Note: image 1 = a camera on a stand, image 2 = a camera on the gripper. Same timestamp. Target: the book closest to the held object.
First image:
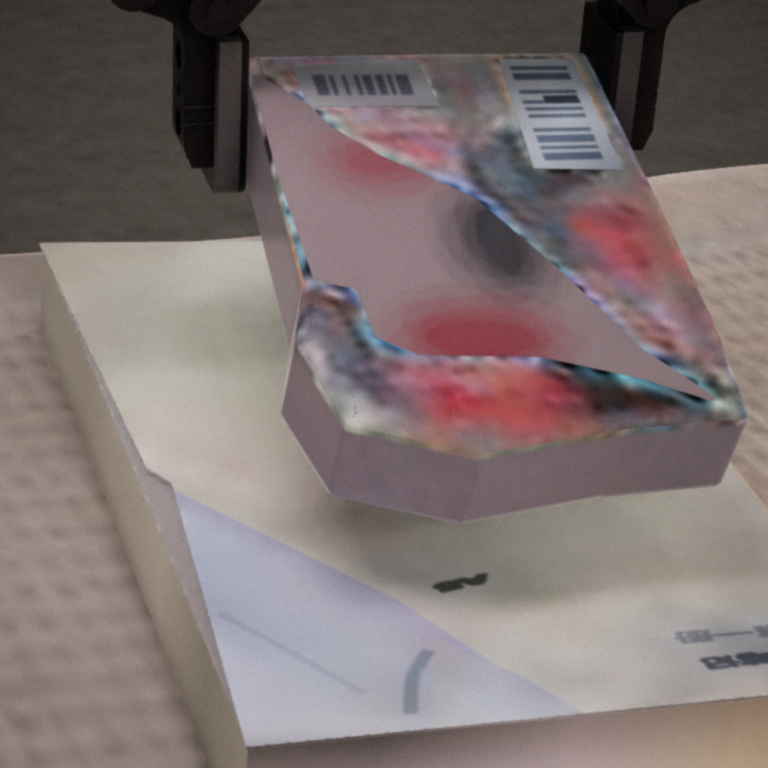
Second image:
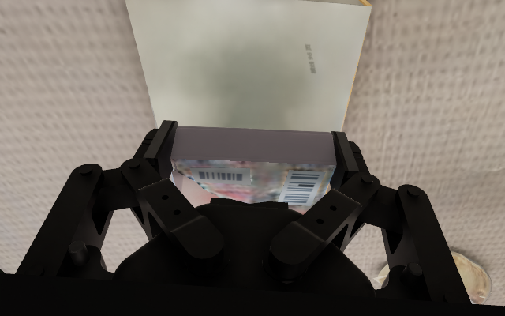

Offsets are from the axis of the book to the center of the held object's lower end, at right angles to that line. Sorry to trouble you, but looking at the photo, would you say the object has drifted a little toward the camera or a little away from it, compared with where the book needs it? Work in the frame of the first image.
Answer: toward

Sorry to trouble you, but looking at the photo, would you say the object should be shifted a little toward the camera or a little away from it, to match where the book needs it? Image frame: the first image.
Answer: away

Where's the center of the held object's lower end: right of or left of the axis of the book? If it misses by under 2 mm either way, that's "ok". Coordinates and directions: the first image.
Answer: right

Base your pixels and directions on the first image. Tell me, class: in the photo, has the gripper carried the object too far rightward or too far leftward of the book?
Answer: It has carried it too far rightward.

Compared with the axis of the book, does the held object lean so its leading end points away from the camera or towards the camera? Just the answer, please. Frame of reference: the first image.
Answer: away

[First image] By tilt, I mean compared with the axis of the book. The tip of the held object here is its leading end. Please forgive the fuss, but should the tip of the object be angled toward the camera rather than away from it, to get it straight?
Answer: Yes

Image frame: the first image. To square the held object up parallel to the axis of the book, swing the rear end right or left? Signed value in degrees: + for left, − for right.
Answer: +5

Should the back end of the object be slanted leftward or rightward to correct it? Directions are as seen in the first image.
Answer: It should be slanted leftward.

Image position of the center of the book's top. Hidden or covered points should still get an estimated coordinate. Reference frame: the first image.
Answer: (421, 434)

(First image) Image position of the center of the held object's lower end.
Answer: (454, 311)

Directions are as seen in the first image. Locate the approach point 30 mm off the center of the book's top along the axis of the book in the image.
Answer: (437, 320)

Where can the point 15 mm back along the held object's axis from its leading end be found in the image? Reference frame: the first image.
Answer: (467, 261)

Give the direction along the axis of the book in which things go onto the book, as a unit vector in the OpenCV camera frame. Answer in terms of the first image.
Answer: [-0.11, 0.87, 0.49]

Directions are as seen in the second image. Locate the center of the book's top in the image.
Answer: (247, 140)

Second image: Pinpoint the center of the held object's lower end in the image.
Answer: (246, 183)

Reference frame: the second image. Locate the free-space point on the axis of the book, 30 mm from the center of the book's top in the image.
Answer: (247, 166)

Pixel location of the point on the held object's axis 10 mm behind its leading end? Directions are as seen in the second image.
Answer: (246, 196)

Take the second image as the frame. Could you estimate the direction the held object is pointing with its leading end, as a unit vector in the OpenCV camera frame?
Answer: [0.03, -0.83, 0.56]

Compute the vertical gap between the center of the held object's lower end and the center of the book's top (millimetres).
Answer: 37.3 mm

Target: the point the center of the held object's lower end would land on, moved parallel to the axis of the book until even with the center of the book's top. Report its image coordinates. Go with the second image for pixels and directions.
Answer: (247, 150)

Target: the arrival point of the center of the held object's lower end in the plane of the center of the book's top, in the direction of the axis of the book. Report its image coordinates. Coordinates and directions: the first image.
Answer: (433, 455)

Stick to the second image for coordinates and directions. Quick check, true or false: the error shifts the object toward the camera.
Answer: False

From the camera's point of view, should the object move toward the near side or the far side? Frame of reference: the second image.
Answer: Toward the near side.

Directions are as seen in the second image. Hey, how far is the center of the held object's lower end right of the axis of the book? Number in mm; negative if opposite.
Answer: 0.0
